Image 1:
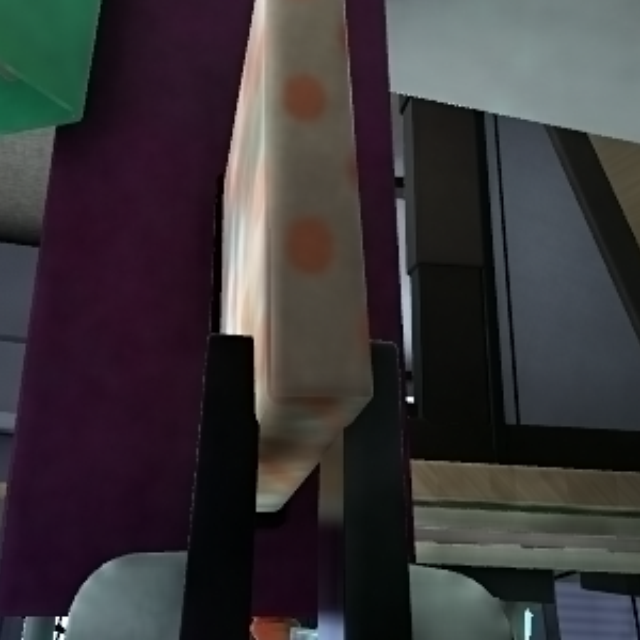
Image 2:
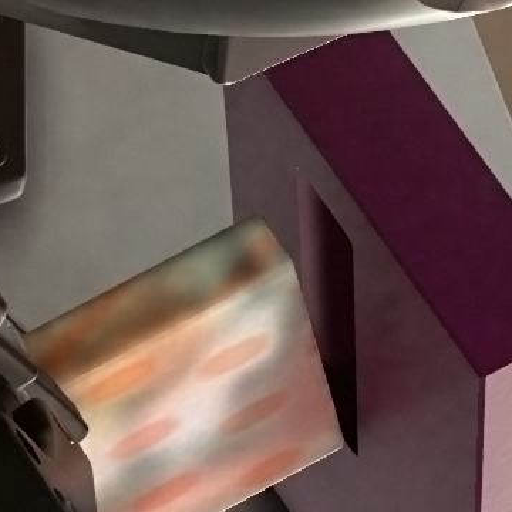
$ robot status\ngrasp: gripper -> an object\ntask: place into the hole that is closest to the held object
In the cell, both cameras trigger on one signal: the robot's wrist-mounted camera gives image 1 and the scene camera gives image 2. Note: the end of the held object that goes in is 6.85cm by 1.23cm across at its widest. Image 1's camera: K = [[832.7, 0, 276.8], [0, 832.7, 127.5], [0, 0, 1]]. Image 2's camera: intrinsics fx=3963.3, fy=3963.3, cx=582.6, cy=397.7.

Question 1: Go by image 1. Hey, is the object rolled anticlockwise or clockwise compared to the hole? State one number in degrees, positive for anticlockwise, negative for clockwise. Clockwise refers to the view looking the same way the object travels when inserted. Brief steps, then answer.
Across its leading end, its midline runs from (220, 330) to (278, 331)
Matched to the hole, that would run from (220, 329) to (278, 331)
So it's rolled about 1° anticlockwise
So: +1
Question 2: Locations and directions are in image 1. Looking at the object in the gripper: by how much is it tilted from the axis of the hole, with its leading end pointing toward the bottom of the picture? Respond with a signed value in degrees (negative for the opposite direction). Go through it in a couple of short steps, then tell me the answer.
Leading end at (249, 330)
50 mm back along its center line: (272, 226)
If it were straight, that would be at (262, 261)
The difference has a component of 36.1 px toward the top of the picture
At about 6.32 px/mm, that's 36.1 / 6.32 = 5.7 mm
Its back end leans asin(5.7 / 50) = 7° that way, so its leading end points toward the bottom of the picture
So: +7
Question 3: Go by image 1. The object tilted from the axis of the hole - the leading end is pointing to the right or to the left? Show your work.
Leading end at (249, 330)
50 mm back along its center line: (272, 226)
If it were straight, that would be at (262, 261)
The difference has a component of 9.4 px to the right
At about 6.55 px/mm, that's 9.4 / 6.55 = 1.4 mm
Its back end leans asin(1.4 / 50) = 2° that way, so its leading end points to the left
So: Left
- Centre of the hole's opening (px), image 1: (250, 335)
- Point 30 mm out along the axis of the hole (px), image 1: (256, 300)
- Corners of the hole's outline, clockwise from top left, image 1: (216, 172), (291, 174), (290, 529), (200, 528)
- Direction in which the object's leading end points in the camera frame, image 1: [-0.10, 0.53, 0.84]
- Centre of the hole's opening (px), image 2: (328, 318)
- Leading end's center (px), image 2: (305, 332)
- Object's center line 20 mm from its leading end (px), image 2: (198, 392)
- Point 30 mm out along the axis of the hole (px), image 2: (169, 402)
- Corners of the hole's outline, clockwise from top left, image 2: (296, 162), (352, 243), (358, 460), (306, 385)
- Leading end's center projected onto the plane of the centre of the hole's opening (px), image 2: (329, 319)
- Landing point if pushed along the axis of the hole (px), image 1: (248, 335)
